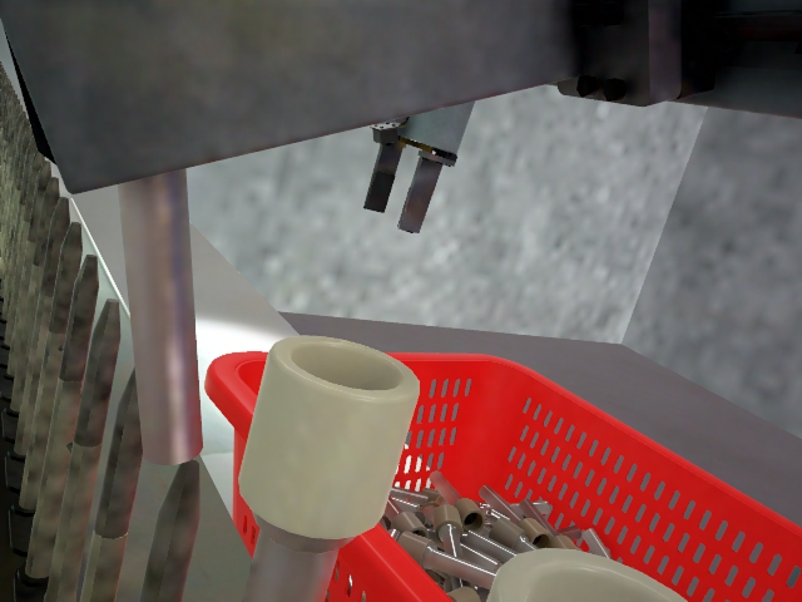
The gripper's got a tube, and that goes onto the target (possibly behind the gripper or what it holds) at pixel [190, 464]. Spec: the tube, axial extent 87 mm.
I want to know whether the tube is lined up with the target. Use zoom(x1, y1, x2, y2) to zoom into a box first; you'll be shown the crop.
zoom(110, 350, 280, 520)
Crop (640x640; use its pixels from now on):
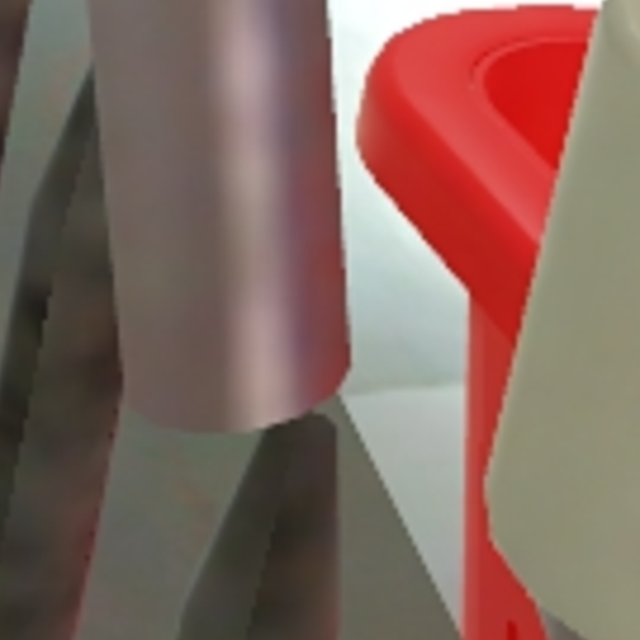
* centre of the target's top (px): [302, 428]
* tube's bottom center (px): [238, 373]
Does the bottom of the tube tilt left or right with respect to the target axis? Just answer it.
right
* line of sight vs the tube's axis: 59°
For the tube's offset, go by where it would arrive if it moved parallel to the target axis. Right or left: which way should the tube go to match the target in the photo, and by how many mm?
Right, 4.0 mm
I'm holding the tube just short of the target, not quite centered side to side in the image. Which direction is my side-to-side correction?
Rightward.
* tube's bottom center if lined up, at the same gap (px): [311, 385]
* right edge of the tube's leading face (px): [351, 367]
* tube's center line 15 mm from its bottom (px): [219, 133]
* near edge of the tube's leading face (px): [225, 434]
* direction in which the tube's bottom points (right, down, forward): [-0.04, 0.94, 0.34]
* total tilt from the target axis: 14°
